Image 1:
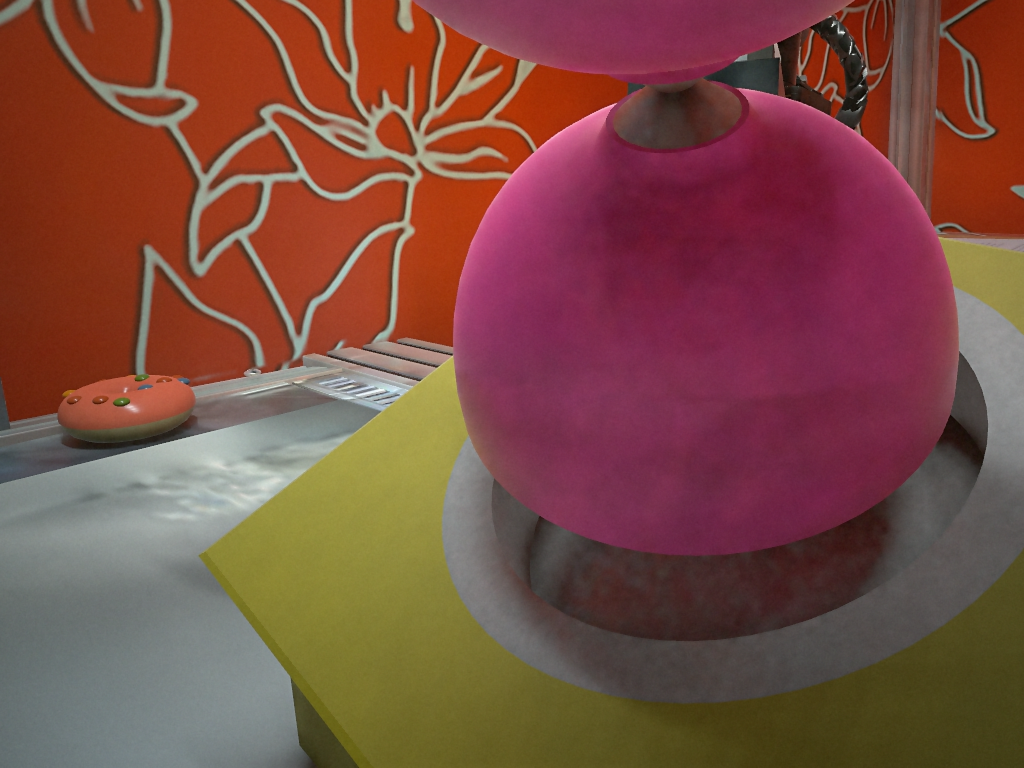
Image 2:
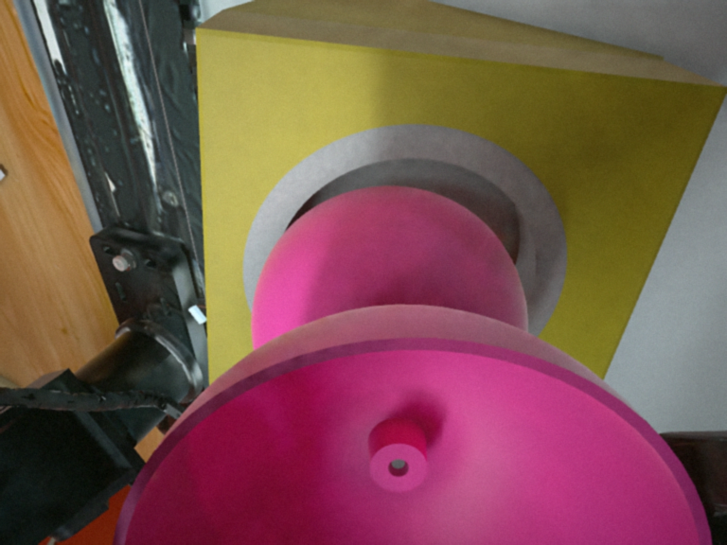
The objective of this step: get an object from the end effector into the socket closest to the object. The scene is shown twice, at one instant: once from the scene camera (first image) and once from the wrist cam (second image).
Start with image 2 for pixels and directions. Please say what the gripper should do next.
Swing the object's rear end 13° to the far side, pivoting on its leading end. Shift the object 7.0 mm right and 4.9 mm to the near side. Then guide it straight in.

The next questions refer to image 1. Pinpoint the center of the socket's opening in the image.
(716, 435)

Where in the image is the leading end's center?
(694, 356)

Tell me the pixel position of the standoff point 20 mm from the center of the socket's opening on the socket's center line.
(686, 347)

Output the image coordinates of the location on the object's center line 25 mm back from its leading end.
(685, 242)

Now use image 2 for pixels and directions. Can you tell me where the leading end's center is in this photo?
(387, 318)

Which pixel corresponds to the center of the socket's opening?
(405, 283)

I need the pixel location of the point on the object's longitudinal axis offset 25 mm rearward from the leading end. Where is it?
(390, 354)

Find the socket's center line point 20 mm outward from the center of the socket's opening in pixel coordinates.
(411, 319)

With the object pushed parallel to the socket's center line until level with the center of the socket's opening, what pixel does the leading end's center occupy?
(385, 298)

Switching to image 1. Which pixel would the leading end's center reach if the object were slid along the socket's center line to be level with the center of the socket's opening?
(710, 404)
